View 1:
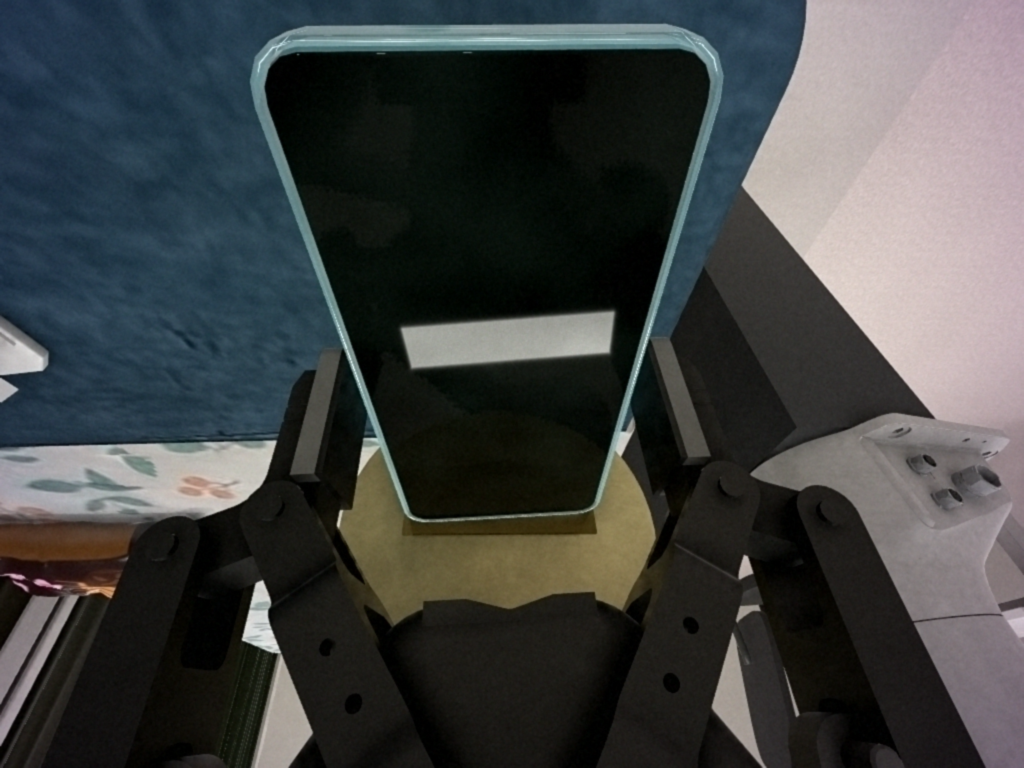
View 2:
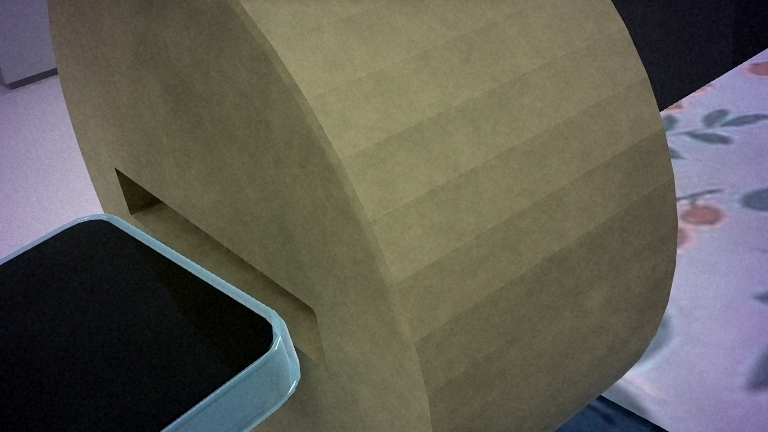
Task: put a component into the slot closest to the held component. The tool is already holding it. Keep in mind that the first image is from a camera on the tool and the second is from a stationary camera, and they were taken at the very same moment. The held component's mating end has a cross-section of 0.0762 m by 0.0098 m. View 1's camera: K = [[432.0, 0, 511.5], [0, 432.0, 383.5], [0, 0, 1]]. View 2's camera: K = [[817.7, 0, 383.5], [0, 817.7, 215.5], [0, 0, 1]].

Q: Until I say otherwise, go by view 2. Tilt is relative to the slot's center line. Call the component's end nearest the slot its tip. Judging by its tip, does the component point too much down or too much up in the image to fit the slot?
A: up
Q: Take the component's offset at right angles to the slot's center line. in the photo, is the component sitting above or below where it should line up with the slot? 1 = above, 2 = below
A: 2
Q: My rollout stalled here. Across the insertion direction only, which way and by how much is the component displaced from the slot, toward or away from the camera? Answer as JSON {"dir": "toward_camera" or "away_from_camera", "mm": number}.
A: {"dir": "away_from_camera", "mm": 3}
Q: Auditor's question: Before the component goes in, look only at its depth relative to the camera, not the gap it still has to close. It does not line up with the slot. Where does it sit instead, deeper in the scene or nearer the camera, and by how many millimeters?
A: Deeper in the scene, 3 mm
